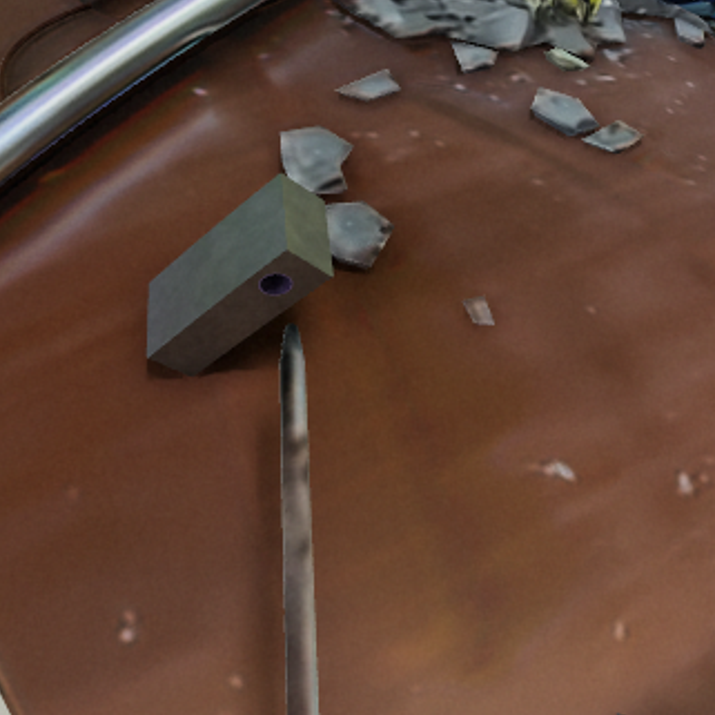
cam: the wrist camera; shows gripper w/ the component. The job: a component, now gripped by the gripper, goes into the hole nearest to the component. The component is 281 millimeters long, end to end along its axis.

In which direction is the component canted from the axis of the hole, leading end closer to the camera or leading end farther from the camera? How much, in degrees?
5° farther
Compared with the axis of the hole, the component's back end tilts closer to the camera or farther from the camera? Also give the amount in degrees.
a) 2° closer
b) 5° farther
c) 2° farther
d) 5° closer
d
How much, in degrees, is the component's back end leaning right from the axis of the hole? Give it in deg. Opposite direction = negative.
-1
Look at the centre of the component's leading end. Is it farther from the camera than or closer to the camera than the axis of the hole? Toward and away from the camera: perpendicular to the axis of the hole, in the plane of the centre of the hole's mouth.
closer
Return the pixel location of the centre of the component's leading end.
[291, 327]
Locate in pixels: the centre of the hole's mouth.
[275, 284]
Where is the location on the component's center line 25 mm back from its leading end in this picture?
[295, 405]
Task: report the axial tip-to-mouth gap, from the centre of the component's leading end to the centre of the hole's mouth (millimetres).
17
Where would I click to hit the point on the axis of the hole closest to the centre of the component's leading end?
[279, 336]
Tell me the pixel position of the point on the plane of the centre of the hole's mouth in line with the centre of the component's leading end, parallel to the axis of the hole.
[287, 276]
